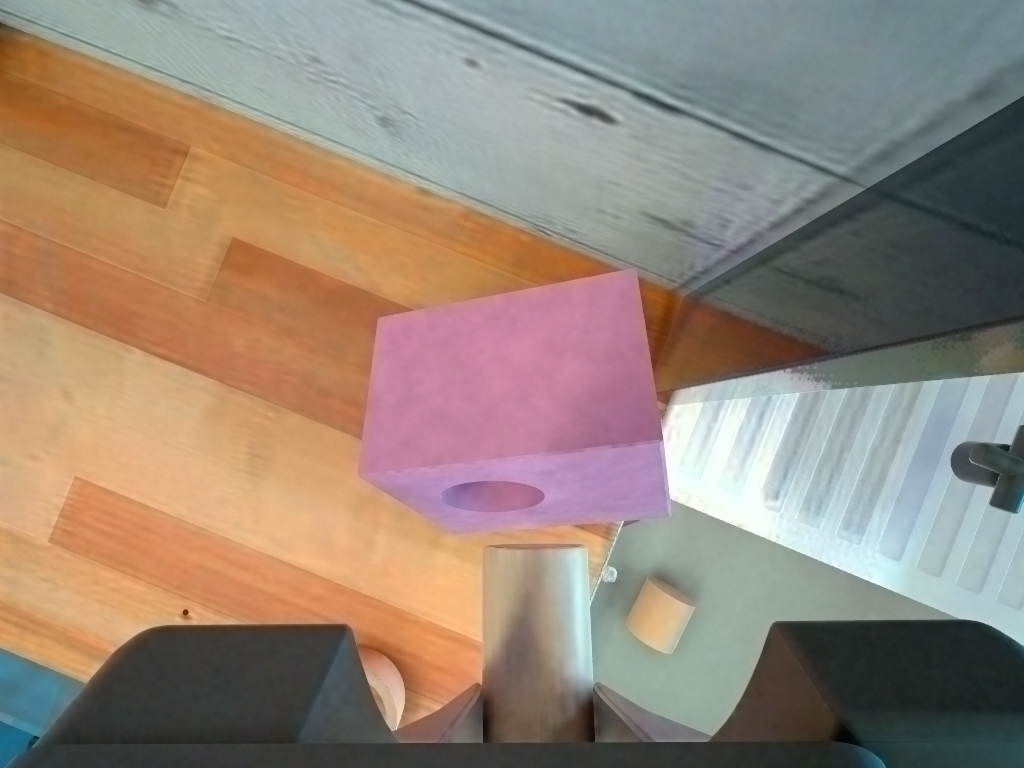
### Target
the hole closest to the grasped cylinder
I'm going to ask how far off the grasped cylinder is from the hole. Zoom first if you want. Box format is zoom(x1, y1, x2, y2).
zoom(310, 328, 750, 768)
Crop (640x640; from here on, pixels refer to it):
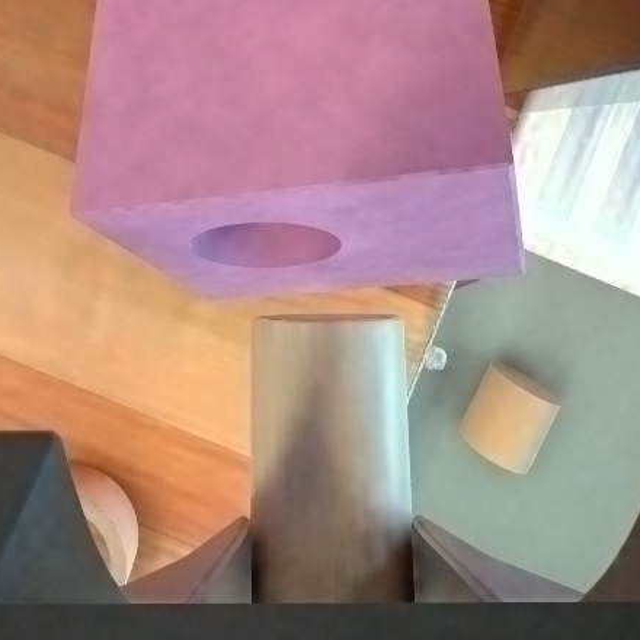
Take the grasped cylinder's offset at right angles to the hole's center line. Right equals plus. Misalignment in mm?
11.8 mm
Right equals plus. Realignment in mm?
-11.8 mm
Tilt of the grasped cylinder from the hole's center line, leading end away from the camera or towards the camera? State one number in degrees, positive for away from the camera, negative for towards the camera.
-14.3
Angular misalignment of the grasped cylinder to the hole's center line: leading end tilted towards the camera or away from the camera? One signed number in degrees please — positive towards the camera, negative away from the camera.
14.3
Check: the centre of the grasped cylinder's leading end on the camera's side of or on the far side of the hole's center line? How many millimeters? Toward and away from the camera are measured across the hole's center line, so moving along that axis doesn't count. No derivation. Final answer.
camera's side, 1.0 mm
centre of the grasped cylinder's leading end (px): [326, 315]
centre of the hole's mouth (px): [265, 246]
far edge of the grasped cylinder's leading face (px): [324, 313]
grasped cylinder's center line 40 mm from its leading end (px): [331, 551]
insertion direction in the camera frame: [-0.01, -0.88, 0.48]
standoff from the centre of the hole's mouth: 13.9 mm
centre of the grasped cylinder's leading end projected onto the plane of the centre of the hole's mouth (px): [324, 244]
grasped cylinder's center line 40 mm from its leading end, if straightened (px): [334, 562]
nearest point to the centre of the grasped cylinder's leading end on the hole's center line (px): [265, 317]
